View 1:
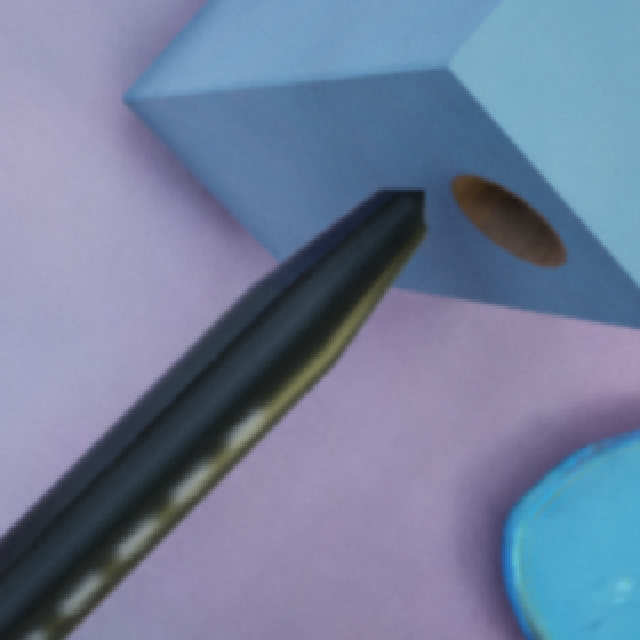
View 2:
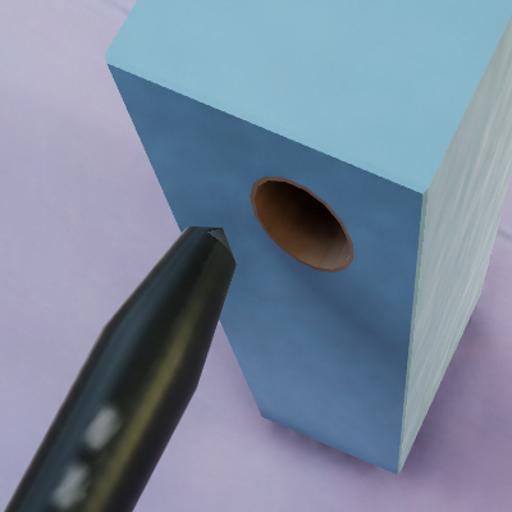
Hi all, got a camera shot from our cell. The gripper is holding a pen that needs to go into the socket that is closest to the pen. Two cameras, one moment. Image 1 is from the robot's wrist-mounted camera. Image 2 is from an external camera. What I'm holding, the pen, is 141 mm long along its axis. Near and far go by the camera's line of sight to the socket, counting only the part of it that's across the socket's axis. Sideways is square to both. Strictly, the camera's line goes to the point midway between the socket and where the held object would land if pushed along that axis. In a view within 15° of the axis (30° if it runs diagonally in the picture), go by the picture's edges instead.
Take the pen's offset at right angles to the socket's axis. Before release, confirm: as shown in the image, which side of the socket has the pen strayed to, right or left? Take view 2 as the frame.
Left
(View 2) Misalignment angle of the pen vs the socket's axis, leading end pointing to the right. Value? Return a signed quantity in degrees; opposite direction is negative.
0
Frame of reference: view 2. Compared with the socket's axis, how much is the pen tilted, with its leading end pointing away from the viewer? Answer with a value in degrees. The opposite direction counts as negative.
-4
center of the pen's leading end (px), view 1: (424, 189)
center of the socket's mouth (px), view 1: (507, 221)
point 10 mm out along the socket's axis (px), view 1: (435, 303)
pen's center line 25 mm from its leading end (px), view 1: (227, 390)
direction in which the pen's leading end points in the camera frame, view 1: [0.70, -0.71, -0.01]
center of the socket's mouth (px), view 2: (302, 228)
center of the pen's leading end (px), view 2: (222, 227)
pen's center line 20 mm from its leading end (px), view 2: (138, 383)
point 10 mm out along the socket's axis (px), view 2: (264, 302)
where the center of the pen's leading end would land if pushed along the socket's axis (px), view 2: (236, 200)
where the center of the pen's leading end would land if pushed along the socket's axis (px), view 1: (451, 159)
